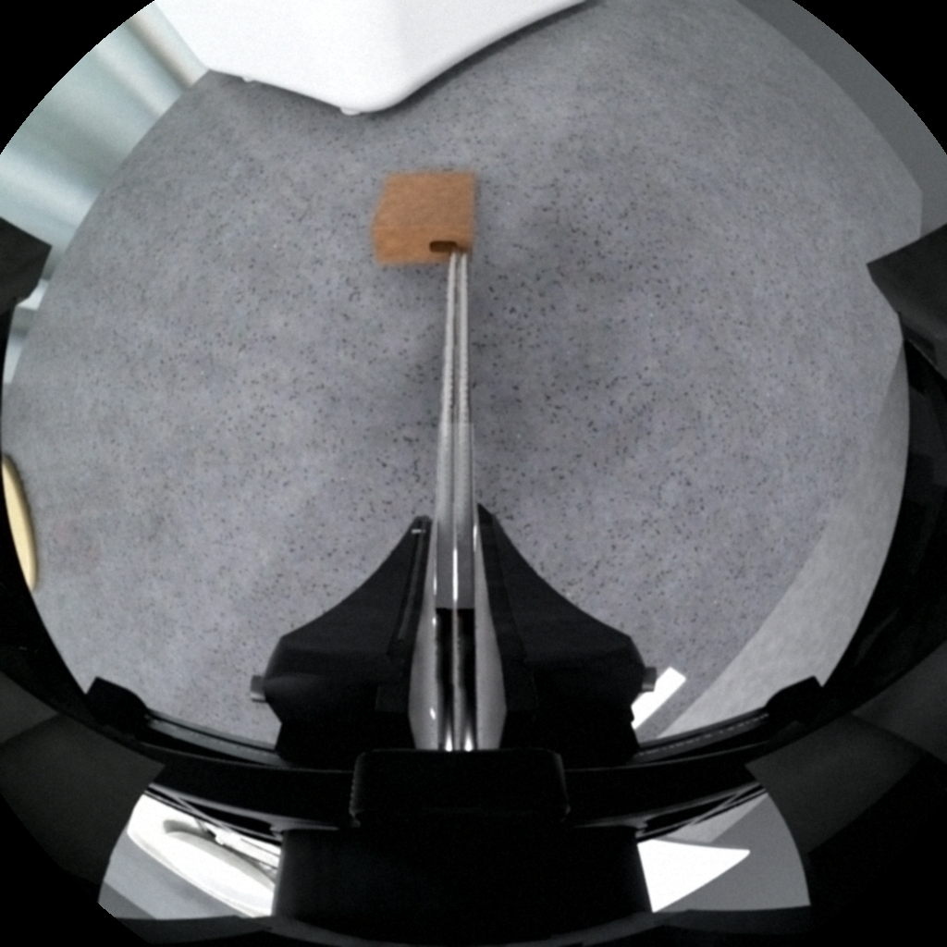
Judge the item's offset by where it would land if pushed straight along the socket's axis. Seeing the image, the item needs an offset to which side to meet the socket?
The left
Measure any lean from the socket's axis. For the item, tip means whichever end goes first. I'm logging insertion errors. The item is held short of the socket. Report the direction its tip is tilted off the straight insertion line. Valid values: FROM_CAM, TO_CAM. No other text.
TO_CAM
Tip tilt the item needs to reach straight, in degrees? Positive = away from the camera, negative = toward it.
+8.6°
